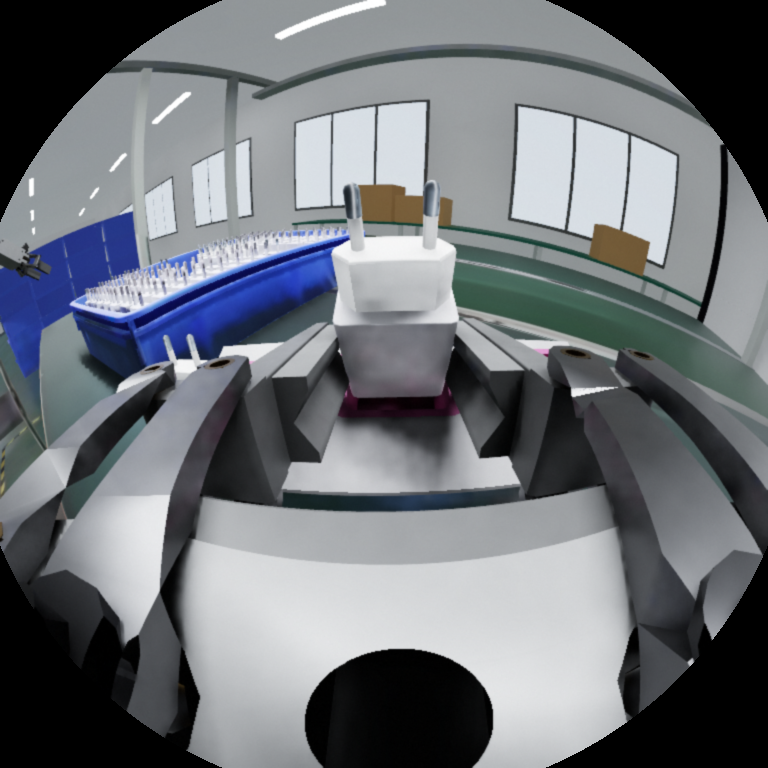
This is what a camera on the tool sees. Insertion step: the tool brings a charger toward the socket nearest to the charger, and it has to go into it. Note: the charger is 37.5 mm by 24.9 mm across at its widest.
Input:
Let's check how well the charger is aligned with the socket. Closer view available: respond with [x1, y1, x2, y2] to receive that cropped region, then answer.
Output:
[230, 160, 570, 500]
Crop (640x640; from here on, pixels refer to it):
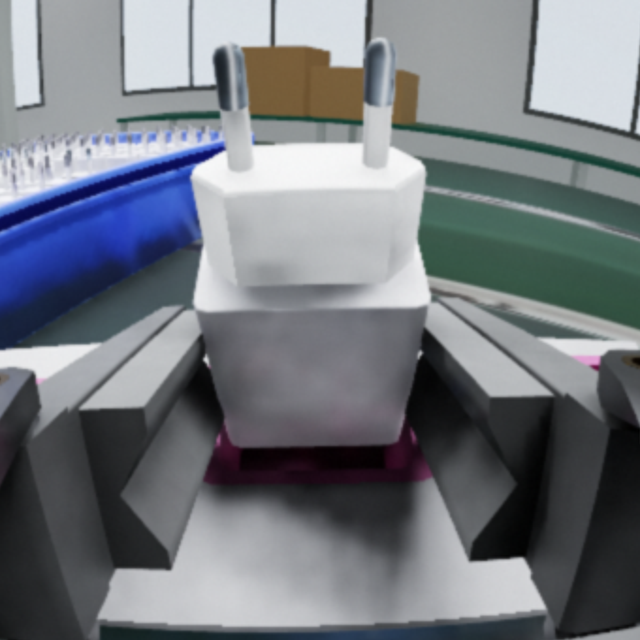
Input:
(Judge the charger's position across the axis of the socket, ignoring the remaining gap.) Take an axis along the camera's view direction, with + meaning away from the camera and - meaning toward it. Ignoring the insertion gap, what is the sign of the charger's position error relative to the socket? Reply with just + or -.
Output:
+
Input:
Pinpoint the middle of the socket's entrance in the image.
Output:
(315, 412)
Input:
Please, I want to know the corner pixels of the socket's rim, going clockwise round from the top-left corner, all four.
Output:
(226, 365), (399, 362), (416, 467), (217, 471)
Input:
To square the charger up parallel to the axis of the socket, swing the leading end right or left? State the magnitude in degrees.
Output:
Left, 1°
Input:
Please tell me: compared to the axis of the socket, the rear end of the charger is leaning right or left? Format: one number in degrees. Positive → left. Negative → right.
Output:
1
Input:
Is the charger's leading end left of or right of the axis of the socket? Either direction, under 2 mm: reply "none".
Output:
none
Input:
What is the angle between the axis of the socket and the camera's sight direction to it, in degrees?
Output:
37°
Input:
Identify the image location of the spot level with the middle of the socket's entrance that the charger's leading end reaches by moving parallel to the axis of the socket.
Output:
(313, 403)
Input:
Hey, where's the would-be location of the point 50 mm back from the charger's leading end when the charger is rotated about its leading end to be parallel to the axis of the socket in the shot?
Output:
(316, 210)
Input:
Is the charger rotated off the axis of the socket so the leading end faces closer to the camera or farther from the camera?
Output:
Farther
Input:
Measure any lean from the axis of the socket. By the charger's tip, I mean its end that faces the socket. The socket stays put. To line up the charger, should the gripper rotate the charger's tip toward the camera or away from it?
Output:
Rotate the tip 3° toward the camera.
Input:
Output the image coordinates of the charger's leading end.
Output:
(313, 400)
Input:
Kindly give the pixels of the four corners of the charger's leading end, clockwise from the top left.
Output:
(235, 360), (390, 357), (401, 446), (228, 449)
